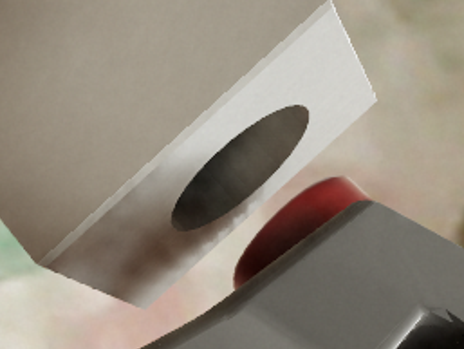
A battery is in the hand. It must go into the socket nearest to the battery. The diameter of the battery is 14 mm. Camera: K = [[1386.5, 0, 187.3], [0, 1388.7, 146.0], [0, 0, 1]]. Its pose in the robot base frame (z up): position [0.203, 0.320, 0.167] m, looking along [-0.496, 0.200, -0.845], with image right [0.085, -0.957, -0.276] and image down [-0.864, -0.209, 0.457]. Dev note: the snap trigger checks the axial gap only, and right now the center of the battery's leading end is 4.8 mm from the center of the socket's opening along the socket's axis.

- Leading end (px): [278, 221]
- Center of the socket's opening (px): [241, 169]
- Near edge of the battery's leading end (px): [263, 204]
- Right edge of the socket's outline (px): [308, 109]
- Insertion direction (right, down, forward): [-0.62, -0.71, 0.34]
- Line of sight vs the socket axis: 72°
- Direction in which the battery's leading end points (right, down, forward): [-0.66, -0.66, 0.36]
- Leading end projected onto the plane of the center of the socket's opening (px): [243, 182]
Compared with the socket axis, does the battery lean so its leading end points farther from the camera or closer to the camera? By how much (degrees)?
1° farther
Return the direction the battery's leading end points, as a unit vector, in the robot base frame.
[0.34, 0.84, -0.43]
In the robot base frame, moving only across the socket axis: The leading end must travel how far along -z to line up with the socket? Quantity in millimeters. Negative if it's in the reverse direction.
-2
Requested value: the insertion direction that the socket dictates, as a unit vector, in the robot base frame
[0.39, 0.81, -0.44]
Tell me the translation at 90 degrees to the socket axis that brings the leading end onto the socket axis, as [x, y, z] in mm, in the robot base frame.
[2.5, 0.0, 2.2]
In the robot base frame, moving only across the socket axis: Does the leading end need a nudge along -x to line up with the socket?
No
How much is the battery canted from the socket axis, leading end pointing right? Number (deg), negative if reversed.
-3
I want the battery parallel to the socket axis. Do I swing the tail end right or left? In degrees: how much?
3° left
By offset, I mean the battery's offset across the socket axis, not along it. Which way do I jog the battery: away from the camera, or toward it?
toward
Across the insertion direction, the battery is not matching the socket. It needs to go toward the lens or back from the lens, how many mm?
Toward the lens, 3 mm.
